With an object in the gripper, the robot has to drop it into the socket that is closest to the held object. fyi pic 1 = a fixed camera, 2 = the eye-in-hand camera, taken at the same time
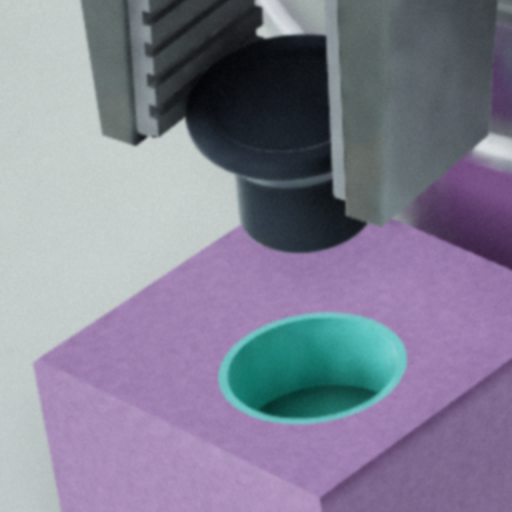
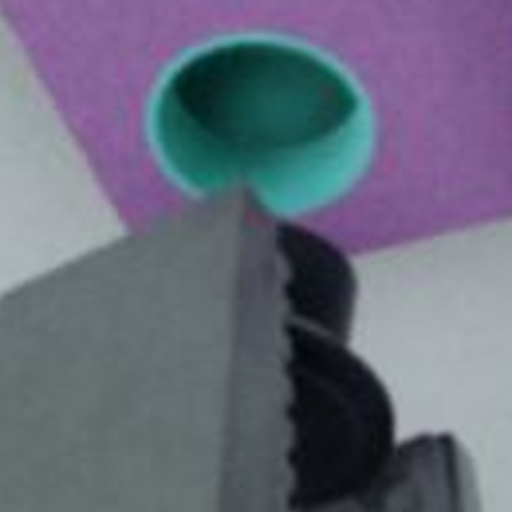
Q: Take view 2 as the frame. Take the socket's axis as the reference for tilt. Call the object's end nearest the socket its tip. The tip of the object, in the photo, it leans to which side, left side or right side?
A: right
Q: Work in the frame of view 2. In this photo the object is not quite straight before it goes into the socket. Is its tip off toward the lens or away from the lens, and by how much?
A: Toward the lens, 6°
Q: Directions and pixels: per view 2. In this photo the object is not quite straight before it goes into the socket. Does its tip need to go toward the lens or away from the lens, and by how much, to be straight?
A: Away from the lens, 6°
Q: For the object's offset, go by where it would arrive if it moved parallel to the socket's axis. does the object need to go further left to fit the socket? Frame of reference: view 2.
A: yes
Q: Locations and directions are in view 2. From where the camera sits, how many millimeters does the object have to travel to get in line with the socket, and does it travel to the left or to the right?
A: 2.2 mm, to the left
